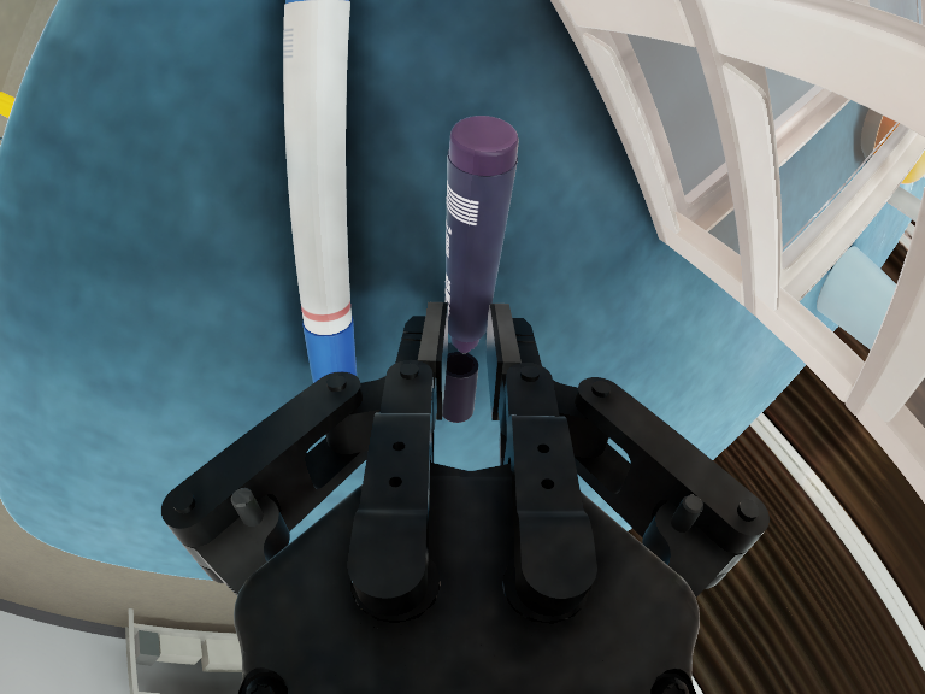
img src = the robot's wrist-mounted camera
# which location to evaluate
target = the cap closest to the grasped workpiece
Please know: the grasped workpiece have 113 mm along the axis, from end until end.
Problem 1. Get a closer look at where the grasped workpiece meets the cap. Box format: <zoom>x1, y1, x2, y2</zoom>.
<zoom>380, 270, 520, 410</zoom>
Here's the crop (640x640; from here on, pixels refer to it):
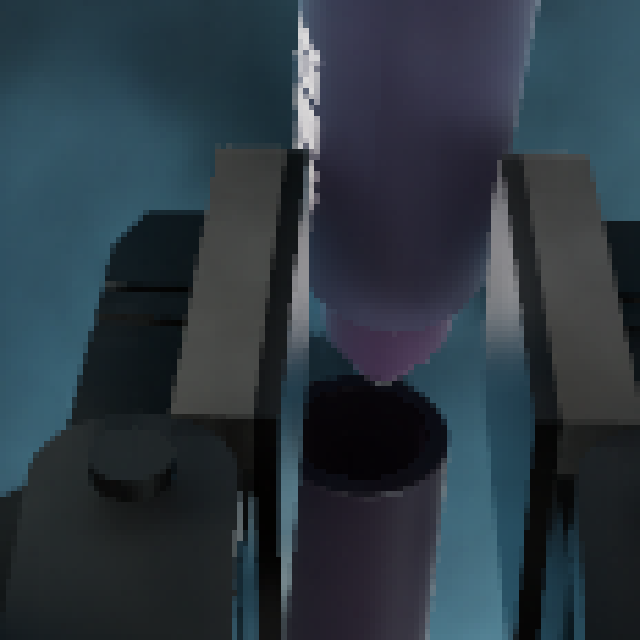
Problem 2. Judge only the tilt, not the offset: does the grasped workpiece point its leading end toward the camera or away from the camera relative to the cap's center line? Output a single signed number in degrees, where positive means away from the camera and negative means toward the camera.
22
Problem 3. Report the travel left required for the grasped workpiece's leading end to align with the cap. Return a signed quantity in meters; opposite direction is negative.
0.002
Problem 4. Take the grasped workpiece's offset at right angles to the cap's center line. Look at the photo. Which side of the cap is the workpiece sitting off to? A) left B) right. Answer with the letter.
B
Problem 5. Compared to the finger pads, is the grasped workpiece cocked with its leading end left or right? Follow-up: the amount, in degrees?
Left, 1°
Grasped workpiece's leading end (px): x=380, y=378
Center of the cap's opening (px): x=361, y=431
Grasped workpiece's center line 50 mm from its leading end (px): x=409, y=82
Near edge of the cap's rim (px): x=357, y=476
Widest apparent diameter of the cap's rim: 128 px
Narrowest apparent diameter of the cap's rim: 87 px
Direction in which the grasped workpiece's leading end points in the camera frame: [-0.04, 0.45, 0.89]
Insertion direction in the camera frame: [-0.05, 0.75, 0.65]
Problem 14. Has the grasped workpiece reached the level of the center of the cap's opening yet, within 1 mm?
No
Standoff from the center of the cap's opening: 0.008 m
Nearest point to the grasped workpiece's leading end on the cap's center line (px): x=364, y=374
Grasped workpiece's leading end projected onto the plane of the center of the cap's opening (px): x=377, y=435
